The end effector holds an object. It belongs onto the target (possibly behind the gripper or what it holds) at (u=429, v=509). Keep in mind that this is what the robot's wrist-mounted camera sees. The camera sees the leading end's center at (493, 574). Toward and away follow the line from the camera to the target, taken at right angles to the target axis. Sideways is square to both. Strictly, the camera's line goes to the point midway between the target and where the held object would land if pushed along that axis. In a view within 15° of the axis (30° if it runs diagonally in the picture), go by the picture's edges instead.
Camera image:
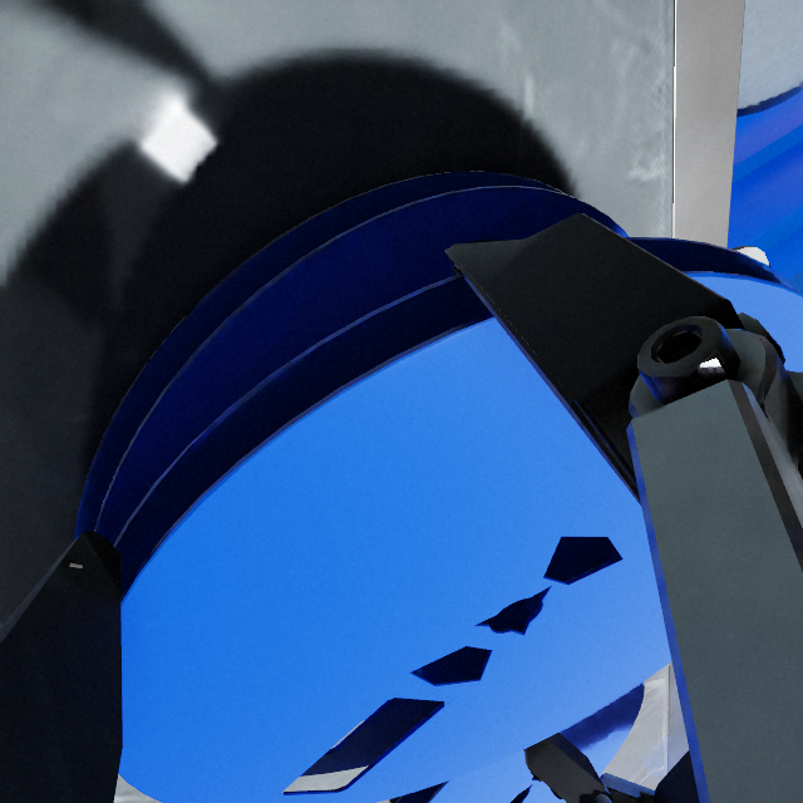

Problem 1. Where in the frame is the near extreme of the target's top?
(238, 308)

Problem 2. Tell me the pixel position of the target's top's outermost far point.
(525, 611)

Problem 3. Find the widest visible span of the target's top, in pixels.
691 px

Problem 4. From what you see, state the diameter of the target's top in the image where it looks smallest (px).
413 px

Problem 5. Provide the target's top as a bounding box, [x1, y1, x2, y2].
[84, 186, 662, 750]

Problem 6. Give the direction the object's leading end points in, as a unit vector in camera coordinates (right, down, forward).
[-0.36, -0.64, 0.68]

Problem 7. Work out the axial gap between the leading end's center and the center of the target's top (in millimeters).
31.6 mm

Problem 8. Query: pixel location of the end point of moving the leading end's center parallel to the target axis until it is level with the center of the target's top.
(418, 494)

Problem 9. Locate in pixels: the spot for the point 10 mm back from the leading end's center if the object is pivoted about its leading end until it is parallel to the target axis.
(521, 603)

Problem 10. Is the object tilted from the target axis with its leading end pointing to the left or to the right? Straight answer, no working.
right

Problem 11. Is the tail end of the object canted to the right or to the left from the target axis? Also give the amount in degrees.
left, 13°

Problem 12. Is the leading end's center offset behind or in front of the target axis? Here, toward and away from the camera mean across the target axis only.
in front

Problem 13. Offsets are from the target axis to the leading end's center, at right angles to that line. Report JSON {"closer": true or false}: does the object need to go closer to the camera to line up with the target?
{"closer": false}
